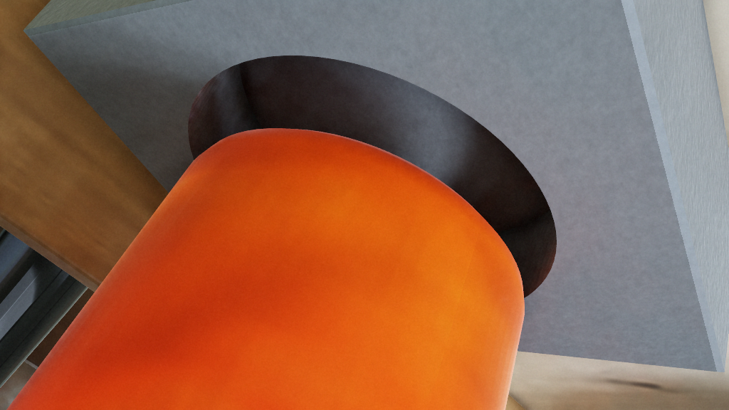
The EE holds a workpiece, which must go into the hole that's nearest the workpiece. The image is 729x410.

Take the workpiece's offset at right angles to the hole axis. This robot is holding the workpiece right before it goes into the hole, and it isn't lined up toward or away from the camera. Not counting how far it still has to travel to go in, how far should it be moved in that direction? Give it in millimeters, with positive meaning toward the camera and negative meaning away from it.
+7.4 mm
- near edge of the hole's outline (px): (417, 84)
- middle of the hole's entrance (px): (363, 206)
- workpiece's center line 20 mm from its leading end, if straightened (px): (317, 329)

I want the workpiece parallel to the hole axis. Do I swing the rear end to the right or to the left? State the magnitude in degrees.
0°
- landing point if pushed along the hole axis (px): (362, 229)

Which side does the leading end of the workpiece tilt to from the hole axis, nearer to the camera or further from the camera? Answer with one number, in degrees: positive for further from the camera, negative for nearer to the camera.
-1
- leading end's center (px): (359, 236)
